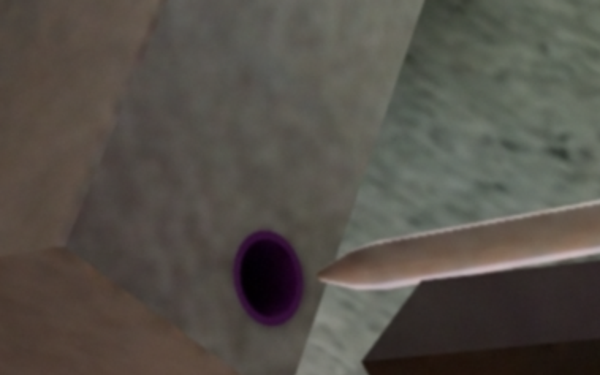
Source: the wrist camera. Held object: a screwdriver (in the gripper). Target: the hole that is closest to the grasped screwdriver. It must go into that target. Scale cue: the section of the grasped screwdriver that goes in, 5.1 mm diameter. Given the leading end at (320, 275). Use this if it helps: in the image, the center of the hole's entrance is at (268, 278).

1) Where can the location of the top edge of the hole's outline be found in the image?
(262, 238)
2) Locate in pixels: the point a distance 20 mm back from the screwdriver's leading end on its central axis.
(471, 249)
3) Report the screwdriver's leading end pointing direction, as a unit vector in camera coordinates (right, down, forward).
[-0.88, 0.15, 0.45]
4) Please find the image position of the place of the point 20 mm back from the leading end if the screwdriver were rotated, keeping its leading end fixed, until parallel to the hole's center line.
(469, 252)
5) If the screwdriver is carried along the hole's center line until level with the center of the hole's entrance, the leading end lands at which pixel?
(236, 289)
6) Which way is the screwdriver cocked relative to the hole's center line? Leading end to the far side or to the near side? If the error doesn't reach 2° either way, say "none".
none
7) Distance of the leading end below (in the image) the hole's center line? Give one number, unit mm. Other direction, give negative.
+0.6
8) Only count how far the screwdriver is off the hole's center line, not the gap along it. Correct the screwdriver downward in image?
No
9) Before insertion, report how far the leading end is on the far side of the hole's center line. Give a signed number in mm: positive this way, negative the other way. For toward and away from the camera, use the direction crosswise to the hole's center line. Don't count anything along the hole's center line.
-5.0
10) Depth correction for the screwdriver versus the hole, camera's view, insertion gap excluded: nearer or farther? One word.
farther
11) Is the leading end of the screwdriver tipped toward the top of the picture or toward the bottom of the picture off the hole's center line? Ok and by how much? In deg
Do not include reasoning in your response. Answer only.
1° down
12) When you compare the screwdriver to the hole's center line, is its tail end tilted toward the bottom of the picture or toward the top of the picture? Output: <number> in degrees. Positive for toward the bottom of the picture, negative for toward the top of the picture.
-1
